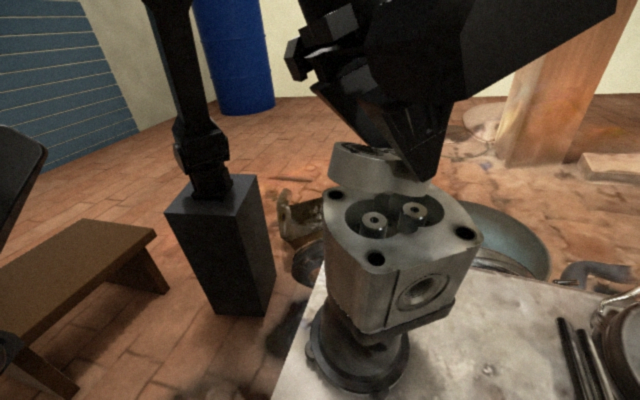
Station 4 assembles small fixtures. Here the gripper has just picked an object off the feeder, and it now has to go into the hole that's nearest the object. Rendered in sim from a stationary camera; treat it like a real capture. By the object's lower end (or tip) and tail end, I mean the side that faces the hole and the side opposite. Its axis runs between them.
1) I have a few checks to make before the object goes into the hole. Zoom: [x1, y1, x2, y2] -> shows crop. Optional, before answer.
[270, 70, 520, 320]
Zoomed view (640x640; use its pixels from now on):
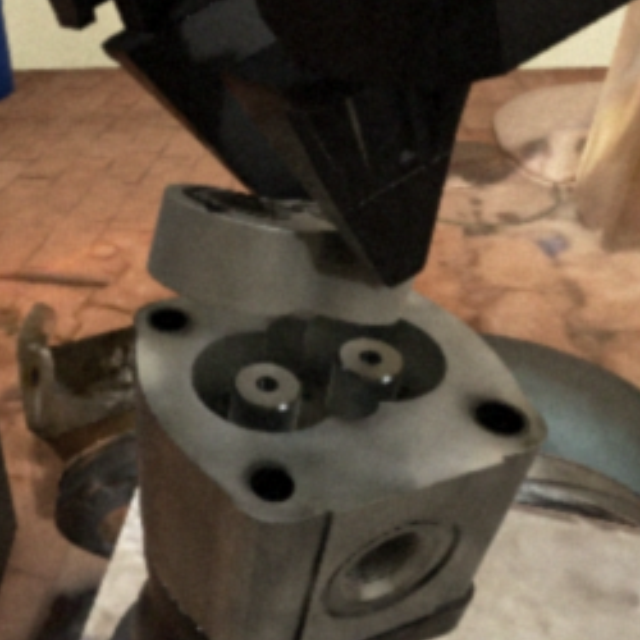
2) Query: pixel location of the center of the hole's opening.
(318, 364)
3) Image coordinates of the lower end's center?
(275, 291)
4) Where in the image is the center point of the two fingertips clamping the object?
(343, 249)
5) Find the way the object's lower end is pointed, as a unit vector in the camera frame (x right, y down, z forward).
[-0.21, 0.90, 0.37]
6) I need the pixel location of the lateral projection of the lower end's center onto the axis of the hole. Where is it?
(330, 304)
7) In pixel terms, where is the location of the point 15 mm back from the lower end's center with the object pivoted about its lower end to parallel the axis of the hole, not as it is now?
(281, 243)
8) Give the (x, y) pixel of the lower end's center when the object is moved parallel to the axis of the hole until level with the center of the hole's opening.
(267, 350)
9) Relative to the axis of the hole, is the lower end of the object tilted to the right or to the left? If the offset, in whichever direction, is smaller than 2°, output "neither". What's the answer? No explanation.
left
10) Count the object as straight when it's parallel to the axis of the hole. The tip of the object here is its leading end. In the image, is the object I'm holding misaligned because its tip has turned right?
No
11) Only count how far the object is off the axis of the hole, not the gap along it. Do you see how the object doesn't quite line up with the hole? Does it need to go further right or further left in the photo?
It needs to go further right.
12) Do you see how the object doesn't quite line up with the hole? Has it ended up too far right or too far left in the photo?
It's ended up too far left.
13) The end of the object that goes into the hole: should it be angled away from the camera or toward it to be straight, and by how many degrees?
Away from the camera, 19°
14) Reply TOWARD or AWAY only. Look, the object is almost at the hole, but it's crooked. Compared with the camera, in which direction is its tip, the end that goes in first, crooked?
TOWARD
